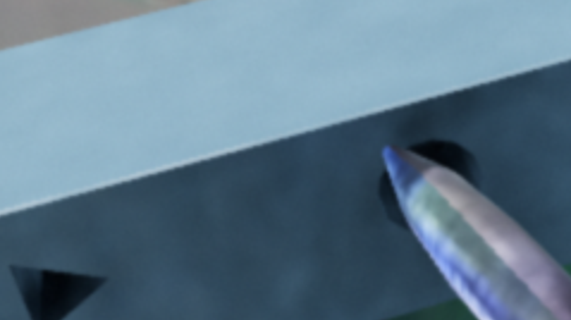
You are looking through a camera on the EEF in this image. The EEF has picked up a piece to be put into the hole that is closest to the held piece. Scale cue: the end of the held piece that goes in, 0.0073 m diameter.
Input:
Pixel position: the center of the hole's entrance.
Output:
[430, 186]

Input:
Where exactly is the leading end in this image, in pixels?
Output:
[391, 152]

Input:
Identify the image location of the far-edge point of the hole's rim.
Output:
[446, 226]

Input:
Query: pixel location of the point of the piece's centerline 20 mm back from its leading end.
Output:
[464, 232]

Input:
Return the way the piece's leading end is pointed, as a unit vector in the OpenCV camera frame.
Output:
[-0.45, -0.33, 0.83]

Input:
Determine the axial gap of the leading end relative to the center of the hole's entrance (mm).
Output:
2.4

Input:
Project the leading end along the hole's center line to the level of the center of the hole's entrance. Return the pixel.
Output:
[386, 141]

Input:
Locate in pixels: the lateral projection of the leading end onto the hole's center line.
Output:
[435, 197]

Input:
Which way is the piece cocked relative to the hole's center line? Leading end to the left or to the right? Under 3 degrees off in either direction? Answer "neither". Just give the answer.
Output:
Left

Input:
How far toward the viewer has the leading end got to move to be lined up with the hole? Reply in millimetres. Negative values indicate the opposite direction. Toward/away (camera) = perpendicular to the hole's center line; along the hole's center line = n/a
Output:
-8.1

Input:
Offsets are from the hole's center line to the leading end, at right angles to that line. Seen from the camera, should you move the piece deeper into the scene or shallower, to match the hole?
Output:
Deeper

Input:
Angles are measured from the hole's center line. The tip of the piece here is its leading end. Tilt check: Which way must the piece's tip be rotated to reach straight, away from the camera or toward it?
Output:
The tip must be rotated 3° toward the camera.

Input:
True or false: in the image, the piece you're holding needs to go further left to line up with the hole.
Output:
False

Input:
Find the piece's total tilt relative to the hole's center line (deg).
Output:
11
